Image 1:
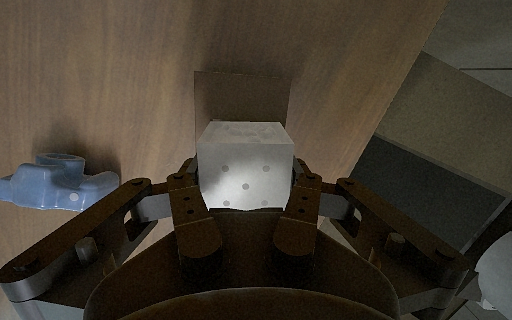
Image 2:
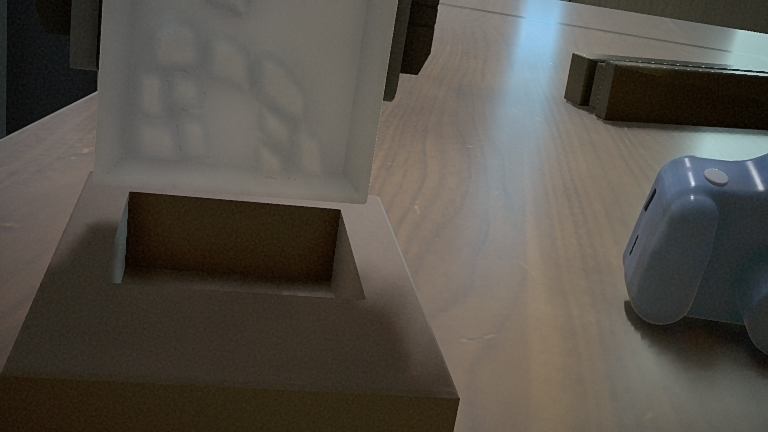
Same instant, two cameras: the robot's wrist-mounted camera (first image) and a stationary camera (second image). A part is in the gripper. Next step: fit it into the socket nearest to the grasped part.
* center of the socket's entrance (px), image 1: [239, 150]
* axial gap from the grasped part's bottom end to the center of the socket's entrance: 22.2 mm
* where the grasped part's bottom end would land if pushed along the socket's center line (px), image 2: [219, 247]

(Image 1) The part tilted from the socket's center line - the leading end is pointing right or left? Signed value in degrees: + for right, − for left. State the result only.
1

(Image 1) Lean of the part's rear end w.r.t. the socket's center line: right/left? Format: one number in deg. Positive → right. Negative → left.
-1
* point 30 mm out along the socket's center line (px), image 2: [249, 116]

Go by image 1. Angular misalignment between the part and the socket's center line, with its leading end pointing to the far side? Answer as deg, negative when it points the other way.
-1
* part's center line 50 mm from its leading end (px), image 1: [245, 184]
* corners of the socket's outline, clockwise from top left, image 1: [209, 118], [272, 122], [266, 178], [209, 176]

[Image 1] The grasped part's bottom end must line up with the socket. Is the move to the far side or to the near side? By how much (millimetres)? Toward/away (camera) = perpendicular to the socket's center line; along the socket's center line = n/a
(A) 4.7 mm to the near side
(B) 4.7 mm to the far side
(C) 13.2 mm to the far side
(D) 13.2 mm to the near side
B

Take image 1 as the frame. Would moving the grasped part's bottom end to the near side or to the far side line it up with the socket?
far side
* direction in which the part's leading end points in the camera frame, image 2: [-0.15, 0.93, 0.33]
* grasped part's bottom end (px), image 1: [245, 154]
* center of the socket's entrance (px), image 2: [237, 240]
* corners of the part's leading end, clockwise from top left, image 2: [109, 112], [328, 133], [367, 205], [92, 184]
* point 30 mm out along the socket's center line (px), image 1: [239, 163]
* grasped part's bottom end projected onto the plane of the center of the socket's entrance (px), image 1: [244, 145]
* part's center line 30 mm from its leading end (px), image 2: [241, 18]

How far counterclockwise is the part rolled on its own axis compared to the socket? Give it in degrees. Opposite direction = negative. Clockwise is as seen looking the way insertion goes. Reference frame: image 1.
3

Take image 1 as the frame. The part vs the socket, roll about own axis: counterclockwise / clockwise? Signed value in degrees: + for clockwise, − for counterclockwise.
-3
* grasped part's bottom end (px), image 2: [227, 155]
